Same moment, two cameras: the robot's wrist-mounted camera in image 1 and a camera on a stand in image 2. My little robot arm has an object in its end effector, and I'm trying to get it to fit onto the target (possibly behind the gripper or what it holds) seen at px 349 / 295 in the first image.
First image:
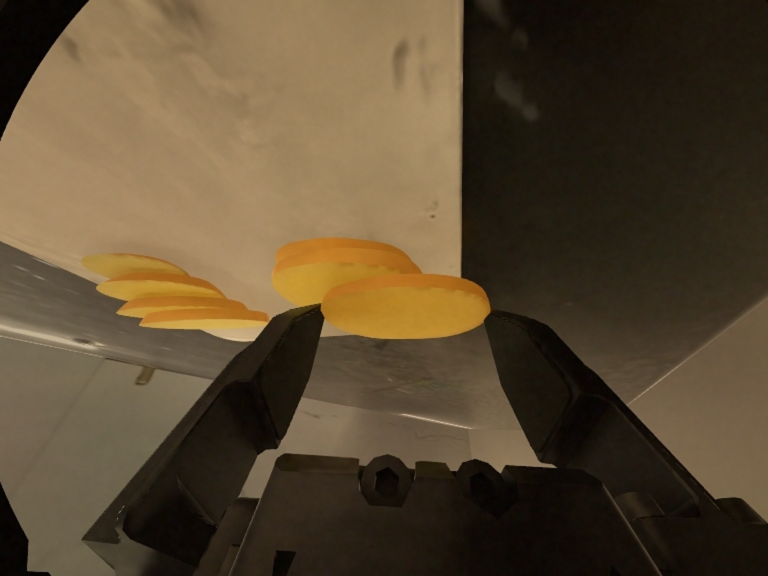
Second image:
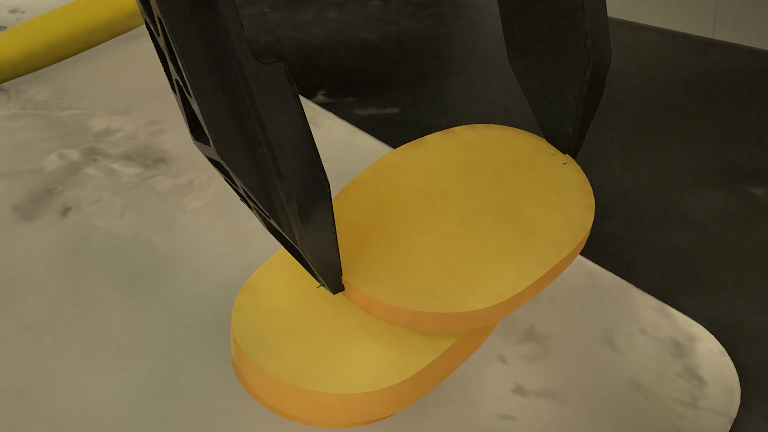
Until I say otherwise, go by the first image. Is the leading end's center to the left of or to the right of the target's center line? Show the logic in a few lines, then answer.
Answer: Leading end at (403, 307), target at (349, 295)
Gap along the axis ≈ 5.4 mm
Pushed straight on, it lands at (403, 297)
Its miss has a component of 53.8 px to the right
Scale that way ≈ 2.13 px/mm
Offset = 53.8 / 2.13 = 25.3 mm
Answer: Right
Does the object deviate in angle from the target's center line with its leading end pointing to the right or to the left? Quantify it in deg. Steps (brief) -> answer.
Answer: Leading end at (403, 307)
10 mm back along its center line: (404, 327)
If it were straight, that would be at (403, 327)
The difference has a component of 0.4 px to the right
At about 2.3 px/mm, that's 0.4 / 2.3 = 0.2 mm
Its tail end leans asin(0.2 / 10) = 1° that way, so its leading end points to the left
Answer: Left, 1°
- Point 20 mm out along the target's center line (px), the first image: (344, 335)
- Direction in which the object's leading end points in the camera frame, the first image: [0.03, -0.84, 0.54]
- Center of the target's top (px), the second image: (377, 283)
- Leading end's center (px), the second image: (461, 224)
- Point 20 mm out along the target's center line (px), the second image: (378, 228)
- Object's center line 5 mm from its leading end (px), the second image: (464, 210)
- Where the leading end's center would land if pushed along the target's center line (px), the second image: (458, 238)
